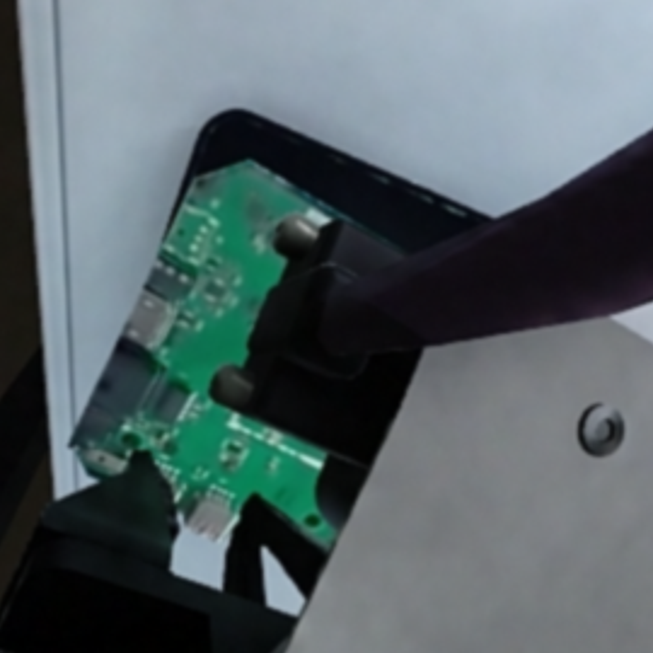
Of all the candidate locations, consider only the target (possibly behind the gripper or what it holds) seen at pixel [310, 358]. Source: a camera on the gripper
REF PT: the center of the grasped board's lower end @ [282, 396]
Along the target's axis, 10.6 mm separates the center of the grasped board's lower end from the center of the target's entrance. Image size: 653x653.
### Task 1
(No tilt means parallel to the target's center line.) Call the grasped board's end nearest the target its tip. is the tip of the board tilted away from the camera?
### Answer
yes
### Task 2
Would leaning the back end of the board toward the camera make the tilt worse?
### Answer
Yes
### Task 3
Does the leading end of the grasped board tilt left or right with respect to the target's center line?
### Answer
left
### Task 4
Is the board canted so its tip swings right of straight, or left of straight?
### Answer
Left
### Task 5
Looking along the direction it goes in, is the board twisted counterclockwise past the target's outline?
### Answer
No.
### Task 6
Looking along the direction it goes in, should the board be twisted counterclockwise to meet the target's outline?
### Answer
Yes.
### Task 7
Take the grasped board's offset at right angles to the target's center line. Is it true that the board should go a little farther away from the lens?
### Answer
No
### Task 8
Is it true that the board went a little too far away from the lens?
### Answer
Yes
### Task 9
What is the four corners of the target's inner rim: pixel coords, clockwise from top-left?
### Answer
[215, 102], [581, 262], [370, 519], [101, 431]
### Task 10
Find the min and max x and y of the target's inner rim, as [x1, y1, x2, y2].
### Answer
[101, 102, 581, 519]
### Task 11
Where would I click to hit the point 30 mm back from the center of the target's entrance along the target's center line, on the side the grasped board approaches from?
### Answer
[328, 411]
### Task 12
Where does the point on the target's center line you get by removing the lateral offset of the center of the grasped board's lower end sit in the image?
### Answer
[316, 374]
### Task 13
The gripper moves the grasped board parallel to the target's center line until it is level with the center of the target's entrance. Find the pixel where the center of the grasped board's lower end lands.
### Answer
[278, 378]
